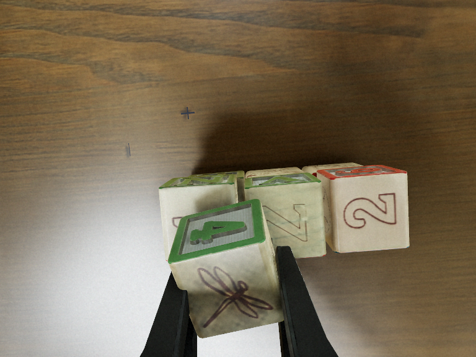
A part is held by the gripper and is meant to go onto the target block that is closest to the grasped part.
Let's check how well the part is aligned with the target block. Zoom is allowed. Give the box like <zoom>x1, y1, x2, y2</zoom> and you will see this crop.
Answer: <zoom>120, 100, 360, 340</zoom>
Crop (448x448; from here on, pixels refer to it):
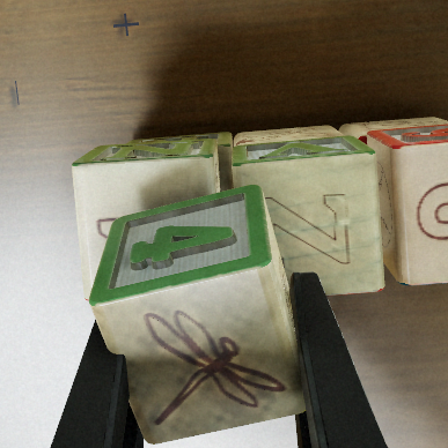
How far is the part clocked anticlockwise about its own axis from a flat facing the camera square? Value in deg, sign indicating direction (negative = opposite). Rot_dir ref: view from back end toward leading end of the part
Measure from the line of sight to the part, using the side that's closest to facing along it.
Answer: 16.9
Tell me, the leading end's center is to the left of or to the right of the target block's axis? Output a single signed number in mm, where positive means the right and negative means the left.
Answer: 13.7
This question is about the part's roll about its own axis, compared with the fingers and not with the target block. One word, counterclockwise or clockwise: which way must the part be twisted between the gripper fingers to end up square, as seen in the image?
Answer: clockwise
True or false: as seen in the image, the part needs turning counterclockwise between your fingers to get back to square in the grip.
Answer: False
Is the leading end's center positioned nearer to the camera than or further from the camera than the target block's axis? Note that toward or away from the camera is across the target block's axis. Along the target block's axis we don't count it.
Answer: further
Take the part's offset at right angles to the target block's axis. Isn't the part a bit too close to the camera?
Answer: No
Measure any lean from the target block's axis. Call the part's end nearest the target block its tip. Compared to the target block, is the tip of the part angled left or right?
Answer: Left.
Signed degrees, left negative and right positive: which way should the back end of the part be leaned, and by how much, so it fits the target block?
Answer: -5.4°
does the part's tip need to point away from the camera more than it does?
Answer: yes
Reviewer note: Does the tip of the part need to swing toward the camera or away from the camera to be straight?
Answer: The tip needs to swing 13.1° away from the camera.
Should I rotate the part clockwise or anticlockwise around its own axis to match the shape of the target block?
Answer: clockwise
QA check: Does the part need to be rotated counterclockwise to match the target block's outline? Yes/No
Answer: No
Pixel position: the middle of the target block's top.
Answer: [146, 230]
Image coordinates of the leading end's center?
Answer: [206, 263]
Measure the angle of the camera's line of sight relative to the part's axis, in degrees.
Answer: 31.2°
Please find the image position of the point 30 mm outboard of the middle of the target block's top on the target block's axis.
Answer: [123, 275]
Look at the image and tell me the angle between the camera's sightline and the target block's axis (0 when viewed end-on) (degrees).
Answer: 16.0°
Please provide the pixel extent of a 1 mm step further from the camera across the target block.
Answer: 4.7
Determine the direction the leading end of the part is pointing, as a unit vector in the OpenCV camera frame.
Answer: [0.00, -0.37, 0.93]
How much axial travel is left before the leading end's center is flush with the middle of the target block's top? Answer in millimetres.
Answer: 5.5 mm
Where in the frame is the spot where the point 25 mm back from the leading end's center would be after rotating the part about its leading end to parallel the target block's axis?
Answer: [200, 308]
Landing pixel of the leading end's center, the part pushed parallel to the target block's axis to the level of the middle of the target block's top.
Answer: [207, 256]
